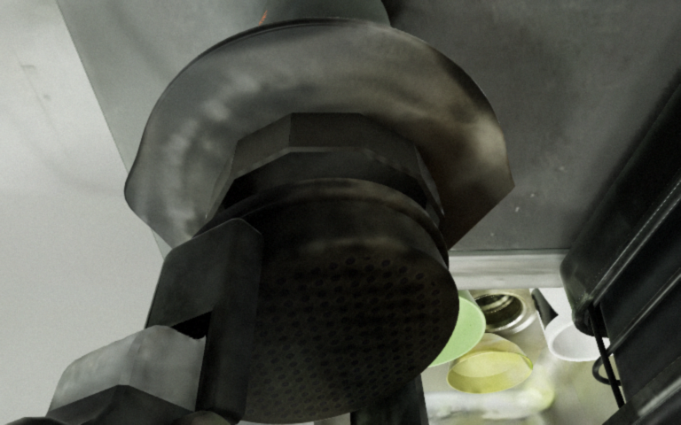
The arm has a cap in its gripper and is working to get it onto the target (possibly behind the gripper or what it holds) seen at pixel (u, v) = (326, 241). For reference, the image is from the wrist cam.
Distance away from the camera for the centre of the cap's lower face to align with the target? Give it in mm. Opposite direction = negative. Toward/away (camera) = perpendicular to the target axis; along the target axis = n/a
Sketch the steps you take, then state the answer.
Leading end at (312, 292), target at (326, 241)
Gap along the axis ≈ 9.1 mm
Pushed straight on, it lands at (312, 266)
Its miss has a component of 25.0 px further from the camera
Scale that way ≈ 2.44 px/mm
Offset = 25.0 / 2.44 = 10.2 mm
=> -10.2
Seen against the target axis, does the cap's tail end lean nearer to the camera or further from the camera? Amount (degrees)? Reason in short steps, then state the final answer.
If it were straight, the cap would be seen about 53° from end-on
It's seen about 49° from end-on
Its tail end leans 53 - 49 = 4° nearer to the camera, so its leading end points further from the camera
=> Nearer, 4°
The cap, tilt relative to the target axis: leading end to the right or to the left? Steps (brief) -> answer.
Leading end at (312, 292)
10 mm back along its center line: (320, 322)
If it were straight, that would be at (311, 324)
The difference has a component of 8.8 px to the right
At about 3.99 px/mm, that's 8.8 / 3.99 = 2.2 mm
Its tail end leans asin(2.2 / 10) = 13° that way, so its leading end points to the left
=> Left
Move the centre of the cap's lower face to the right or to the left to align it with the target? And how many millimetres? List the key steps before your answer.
Leading end at (312, 292), target at (326, 241)
Gap along the axis ≈ 9.1 mm
Pushed straight on, it lands at (312, 266)
Its miss has a component of 13.2 px to the left
Scale that way ≈ 3.65 px/mm
Offset = 13.2 / 3.65 = 3.6 mm
=> Right, 3.6 mm
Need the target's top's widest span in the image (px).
239 px
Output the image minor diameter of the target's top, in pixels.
165 px
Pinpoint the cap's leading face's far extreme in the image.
(314, 372)
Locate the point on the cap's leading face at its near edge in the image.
(308, 177)
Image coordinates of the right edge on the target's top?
(443, 242)
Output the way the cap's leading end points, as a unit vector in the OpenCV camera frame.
[-0.25, -0.60, 0.76]
